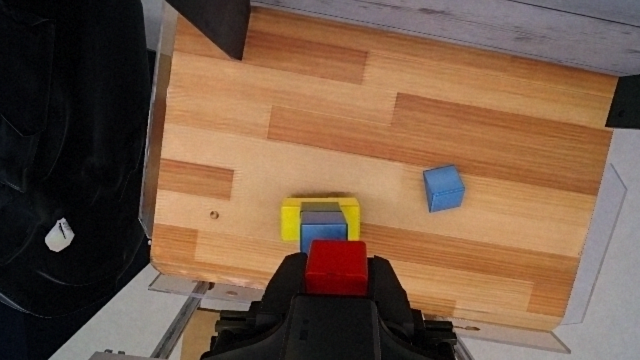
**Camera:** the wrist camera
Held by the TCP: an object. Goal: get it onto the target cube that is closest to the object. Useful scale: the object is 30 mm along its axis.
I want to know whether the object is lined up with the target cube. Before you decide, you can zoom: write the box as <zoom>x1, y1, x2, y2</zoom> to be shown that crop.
<zoom>250, 180, 380, 310</zoom>
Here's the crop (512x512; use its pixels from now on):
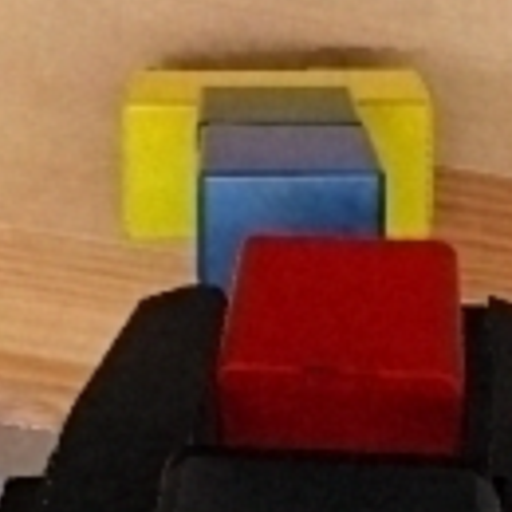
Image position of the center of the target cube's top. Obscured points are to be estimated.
(291, 261)
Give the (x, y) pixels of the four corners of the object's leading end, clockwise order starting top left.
(239, 230), (459, 238), (451, 416), (242, 406)
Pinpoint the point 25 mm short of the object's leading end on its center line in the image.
(339, 442)
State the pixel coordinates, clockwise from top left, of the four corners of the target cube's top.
(195, 171), (387, 170), (385, 349), (197, 352)
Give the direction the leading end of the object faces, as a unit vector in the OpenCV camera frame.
[0.08, -0.38, 0.92]
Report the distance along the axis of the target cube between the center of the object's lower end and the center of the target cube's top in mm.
25 mm
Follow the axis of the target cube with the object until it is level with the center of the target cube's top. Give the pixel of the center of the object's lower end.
(334, 263)
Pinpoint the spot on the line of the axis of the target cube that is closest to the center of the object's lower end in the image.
(299, 323)
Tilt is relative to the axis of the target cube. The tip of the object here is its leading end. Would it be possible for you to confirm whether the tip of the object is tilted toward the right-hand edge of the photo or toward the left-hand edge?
It is tilted toward the right-hand edge.
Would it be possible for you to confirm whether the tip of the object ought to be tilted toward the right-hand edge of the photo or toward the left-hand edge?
It ought to be tilted toward the left-hand edge.
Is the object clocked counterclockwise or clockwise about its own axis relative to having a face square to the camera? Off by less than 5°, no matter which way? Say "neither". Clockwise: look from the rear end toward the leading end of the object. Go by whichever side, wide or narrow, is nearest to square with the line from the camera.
neither
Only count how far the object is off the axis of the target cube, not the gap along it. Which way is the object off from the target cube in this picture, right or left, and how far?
Right, 7 mm
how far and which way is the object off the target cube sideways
7 mm right
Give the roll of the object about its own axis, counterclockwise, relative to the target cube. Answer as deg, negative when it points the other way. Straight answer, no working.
0
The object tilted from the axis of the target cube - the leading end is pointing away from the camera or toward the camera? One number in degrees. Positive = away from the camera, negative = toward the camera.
-12
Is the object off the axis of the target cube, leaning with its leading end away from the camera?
no
